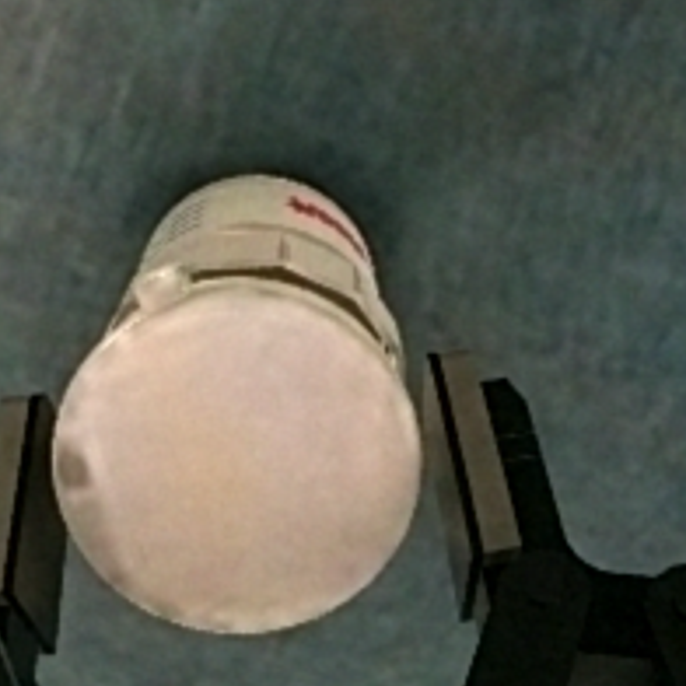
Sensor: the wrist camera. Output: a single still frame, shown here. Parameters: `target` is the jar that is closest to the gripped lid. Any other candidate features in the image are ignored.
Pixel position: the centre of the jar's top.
(247, 400)

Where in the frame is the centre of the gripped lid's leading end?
(239, 445)

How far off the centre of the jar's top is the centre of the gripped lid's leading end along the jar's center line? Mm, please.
9.4 mm

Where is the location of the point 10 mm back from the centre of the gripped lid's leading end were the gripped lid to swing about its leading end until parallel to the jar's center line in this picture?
(236, 484)

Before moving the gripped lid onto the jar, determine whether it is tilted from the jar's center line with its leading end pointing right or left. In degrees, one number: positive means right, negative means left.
2

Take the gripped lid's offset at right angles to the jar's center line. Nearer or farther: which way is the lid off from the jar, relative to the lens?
Farther

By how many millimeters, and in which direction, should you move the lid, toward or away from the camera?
2.5 mm toward the camera

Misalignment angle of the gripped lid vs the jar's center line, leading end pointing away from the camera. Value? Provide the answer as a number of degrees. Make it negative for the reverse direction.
18

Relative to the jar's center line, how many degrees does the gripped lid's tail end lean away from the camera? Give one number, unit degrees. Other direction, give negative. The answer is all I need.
-18
